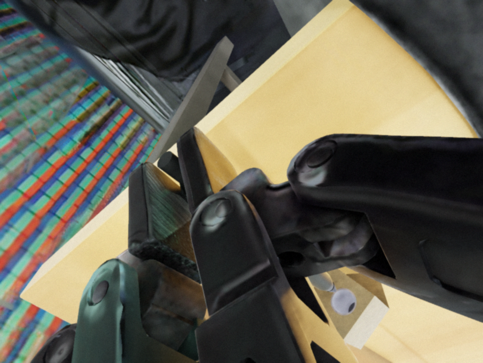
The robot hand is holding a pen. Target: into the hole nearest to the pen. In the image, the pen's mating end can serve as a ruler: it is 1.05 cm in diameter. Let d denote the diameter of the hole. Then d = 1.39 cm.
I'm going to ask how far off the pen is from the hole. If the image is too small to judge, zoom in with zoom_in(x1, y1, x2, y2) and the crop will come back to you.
zoom_in(290, 250, 390, 350)
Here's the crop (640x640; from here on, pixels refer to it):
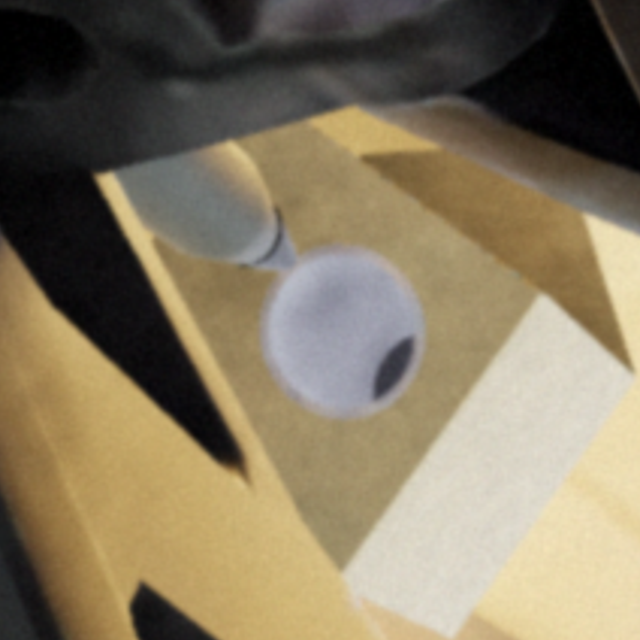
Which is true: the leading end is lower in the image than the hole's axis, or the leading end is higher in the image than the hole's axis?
Higher
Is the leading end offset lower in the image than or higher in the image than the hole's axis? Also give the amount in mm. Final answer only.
Higher, 4 mm
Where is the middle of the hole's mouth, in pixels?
(340, 329)
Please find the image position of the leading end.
(285, 258)
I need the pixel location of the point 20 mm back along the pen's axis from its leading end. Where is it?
(200, 192)
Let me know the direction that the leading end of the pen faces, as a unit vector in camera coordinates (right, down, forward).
[0.56, 0.50, 0.66]
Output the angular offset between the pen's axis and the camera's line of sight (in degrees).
25 degrees
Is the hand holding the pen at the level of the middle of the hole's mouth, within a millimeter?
No
